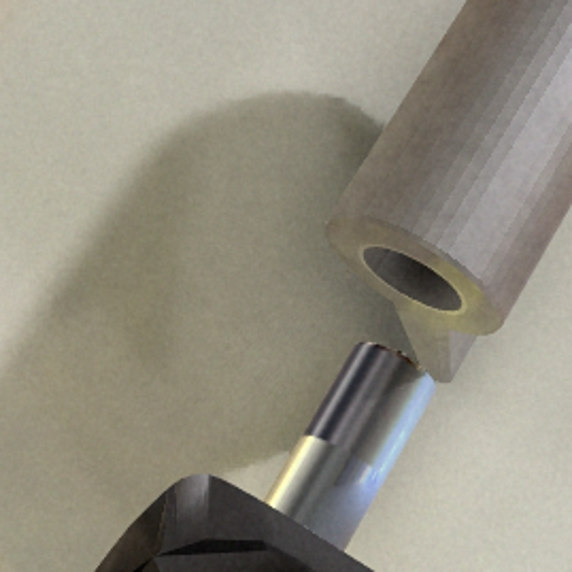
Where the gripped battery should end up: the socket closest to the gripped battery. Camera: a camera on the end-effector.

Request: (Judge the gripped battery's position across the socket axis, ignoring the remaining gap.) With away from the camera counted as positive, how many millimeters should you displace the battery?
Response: -8 mm
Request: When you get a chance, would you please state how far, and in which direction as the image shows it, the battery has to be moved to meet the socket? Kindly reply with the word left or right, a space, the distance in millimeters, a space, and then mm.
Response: left 3 mm
